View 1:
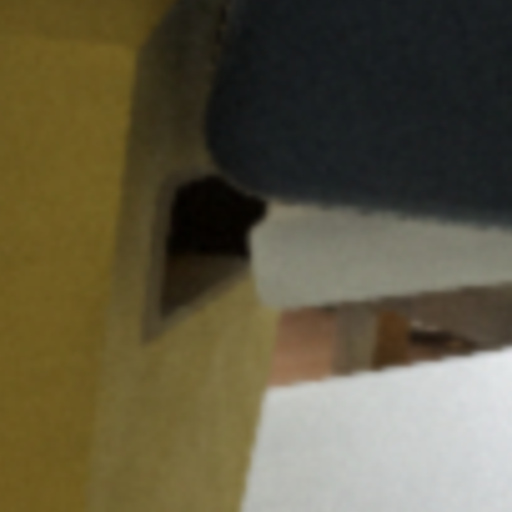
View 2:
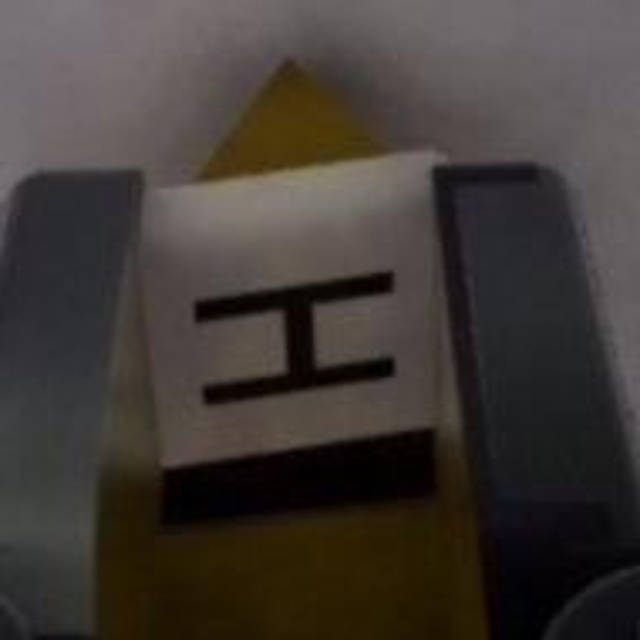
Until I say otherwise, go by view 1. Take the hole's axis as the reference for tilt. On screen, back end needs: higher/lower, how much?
Lower, 11°

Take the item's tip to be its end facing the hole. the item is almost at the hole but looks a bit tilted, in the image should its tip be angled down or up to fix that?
its tip should be angled up.

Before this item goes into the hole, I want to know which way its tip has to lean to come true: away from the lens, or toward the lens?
Toward the lens
